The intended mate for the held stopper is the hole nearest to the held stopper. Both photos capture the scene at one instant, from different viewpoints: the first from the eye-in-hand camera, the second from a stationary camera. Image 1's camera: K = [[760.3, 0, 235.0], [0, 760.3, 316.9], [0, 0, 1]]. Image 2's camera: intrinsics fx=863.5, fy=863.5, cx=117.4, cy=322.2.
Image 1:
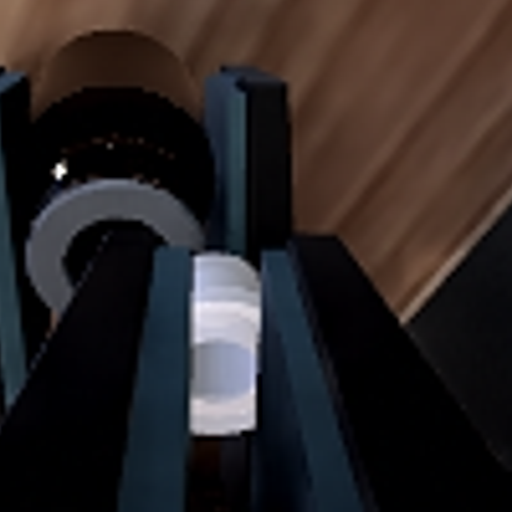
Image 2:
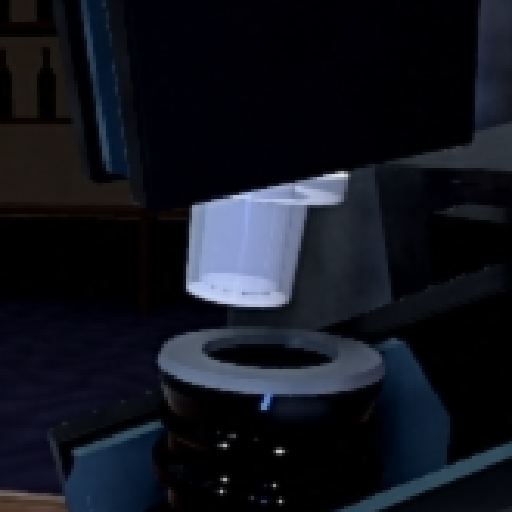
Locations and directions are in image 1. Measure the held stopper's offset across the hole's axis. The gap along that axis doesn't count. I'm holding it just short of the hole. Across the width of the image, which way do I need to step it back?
To the left.
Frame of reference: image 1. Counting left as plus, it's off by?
-9.8 mm
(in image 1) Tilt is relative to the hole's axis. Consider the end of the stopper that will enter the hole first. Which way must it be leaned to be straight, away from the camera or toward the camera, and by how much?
Away from the camera, 4°
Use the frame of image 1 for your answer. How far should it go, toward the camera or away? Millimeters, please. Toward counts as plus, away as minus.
+2.3 mm
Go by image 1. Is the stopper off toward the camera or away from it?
away
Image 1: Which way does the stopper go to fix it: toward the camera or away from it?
Toward the camera, 2.3 mm.
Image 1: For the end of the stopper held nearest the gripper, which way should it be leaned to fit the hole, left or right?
right
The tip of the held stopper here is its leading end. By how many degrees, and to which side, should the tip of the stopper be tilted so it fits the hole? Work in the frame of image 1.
5° to the left
